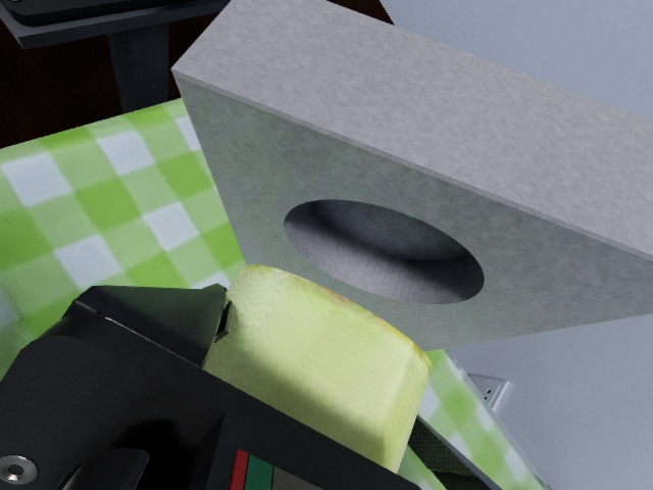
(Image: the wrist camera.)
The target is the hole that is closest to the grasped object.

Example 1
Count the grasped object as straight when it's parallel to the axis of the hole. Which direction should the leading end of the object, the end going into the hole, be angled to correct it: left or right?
left
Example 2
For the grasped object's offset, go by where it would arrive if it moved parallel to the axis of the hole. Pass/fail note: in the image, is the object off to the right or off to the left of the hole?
Off to the left
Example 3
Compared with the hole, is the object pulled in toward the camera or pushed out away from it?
Pushed out
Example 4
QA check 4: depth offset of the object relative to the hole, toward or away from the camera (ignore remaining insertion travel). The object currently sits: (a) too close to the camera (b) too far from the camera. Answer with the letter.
b
